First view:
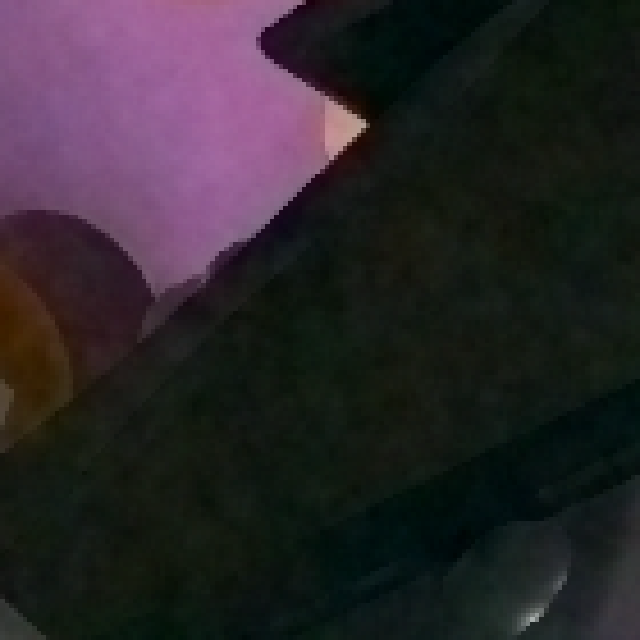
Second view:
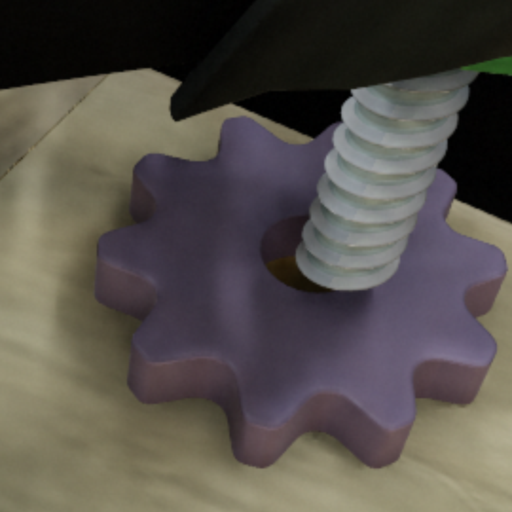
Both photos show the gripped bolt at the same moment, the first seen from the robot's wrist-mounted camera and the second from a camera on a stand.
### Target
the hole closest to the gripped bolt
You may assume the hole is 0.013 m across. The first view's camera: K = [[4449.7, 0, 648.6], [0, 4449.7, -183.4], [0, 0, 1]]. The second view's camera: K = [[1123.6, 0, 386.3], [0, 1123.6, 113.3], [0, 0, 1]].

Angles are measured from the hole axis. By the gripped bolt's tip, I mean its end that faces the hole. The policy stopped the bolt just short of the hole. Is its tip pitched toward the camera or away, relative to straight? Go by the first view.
Its tip is pitched toward the camera.
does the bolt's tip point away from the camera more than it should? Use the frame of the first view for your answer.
no
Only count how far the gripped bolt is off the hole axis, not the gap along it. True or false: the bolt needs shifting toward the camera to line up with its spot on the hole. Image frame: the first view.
True
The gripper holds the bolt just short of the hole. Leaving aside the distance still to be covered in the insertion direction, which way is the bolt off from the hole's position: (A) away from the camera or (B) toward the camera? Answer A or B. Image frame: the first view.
A
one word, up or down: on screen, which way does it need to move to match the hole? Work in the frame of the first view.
up
